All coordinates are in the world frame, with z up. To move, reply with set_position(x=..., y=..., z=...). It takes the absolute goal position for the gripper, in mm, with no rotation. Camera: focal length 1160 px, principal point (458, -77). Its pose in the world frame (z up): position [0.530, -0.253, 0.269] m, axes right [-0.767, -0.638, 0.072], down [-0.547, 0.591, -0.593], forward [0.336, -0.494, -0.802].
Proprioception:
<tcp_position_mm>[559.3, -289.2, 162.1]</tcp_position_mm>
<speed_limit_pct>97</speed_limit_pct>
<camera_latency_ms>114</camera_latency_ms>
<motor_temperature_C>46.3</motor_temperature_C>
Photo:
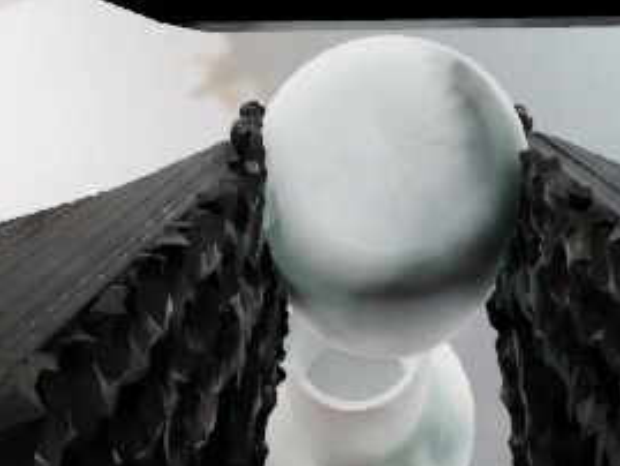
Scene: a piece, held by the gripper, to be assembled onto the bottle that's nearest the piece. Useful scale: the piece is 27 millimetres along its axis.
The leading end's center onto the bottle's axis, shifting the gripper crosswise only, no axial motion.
set_position(x=560.6, y=-285.7, z=162.1)
